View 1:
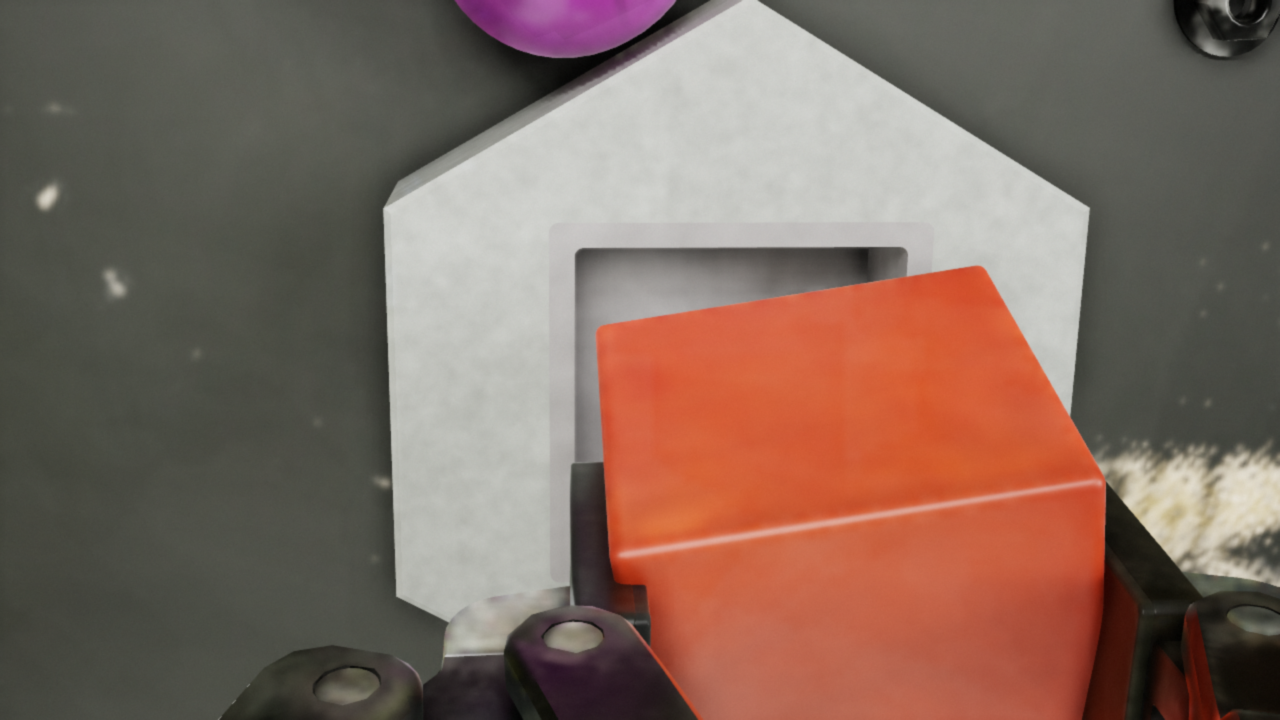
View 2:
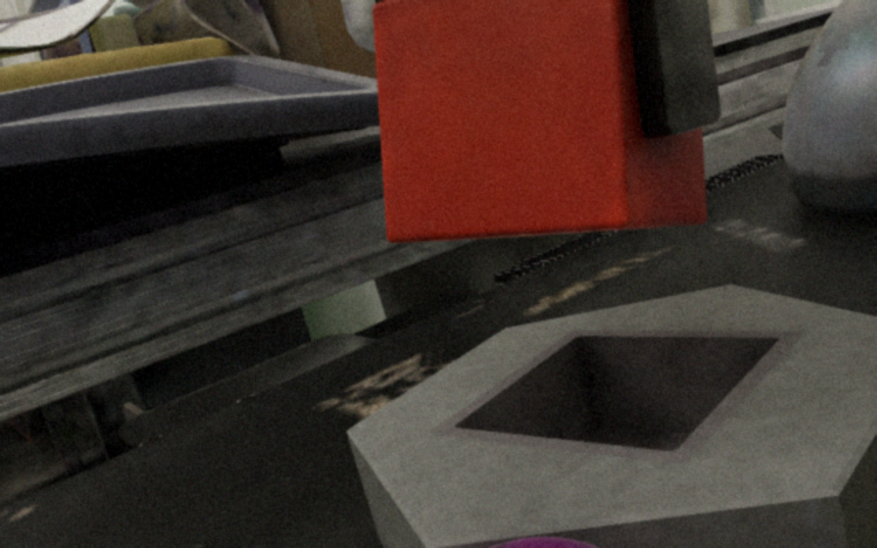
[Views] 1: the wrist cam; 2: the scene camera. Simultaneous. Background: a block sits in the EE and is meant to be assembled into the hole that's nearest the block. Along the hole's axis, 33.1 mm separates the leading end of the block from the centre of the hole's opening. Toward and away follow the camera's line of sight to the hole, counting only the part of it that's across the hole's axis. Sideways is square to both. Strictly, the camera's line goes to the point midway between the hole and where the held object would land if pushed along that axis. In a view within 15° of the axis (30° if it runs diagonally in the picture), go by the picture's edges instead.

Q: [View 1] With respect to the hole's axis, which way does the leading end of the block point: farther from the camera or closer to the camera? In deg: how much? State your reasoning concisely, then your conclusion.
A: If it were straight, the block would be seen about 22° from end-on
It's seen about 36° from end-on
Its back end leans 36 - 22 = 14° farther from the camera, so its leading end points closer to the camera
Final answer: 14 degrees closer
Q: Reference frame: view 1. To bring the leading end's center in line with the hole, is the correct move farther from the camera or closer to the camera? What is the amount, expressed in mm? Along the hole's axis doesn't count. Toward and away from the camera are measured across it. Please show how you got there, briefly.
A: View 1: leading end at (805, 449), hole at (738, 406)
View 2: leading end at (553, 233), hole at (616, 382)
Let g be the gap along the axis, d the offset away from view 1's camera, and s the offset to the right in view 1
s ≈ 5.2 mm
In view 1 it looks 8.7 mm out along the axis: 0.33 g + 0.94 d - 0.03 s = 8.7
In view 2 it looks 30.1 mm out along the axis: 0.93 g + 0.38 d + 0.03 s = 30.1
Solving: g = 33.1 mm, d = -2.2 mm
Final answer: 2.2 mm farther
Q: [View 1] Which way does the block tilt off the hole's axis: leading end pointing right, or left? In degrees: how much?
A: 9 degrees right
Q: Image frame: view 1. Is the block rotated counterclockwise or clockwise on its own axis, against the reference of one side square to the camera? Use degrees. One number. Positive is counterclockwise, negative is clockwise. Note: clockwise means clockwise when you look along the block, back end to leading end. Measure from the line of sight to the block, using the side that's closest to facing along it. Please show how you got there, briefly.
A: Across its leading end, its midline runs from (623, 478) to (989, 420)
Square to the camera, that would run from (628, 496) to (986, 401)
So it's rolled about 7° clockwise
Final answer: -7
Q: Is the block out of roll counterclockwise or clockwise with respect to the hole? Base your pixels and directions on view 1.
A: counterclockwise
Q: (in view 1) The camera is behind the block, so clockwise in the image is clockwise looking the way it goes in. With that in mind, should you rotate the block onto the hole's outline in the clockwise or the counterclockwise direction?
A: Rotate it in the clockwise direction.
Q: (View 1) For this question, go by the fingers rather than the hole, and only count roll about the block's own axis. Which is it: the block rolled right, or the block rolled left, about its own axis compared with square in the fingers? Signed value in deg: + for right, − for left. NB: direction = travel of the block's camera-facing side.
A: -9
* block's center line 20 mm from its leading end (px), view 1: (832, 548)
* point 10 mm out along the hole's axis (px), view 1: (748, 426)
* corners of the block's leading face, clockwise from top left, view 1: (593, 322), (984, 260), (993, 562), (649, 615)
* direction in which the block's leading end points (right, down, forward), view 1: [-0.06, -0.51, 0.86]
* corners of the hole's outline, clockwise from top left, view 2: (452, 427), (577, 335), (780, 337), (674, 451)
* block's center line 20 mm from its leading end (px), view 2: (547, 129)
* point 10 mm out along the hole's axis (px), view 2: (606, 336)
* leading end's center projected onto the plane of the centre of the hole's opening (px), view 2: (590, 390)
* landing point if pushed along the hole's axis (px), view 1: (762, 378)
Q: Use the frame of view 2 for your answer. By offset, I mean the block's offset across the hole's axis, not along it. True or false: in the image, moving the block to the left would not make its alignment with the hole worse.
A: False
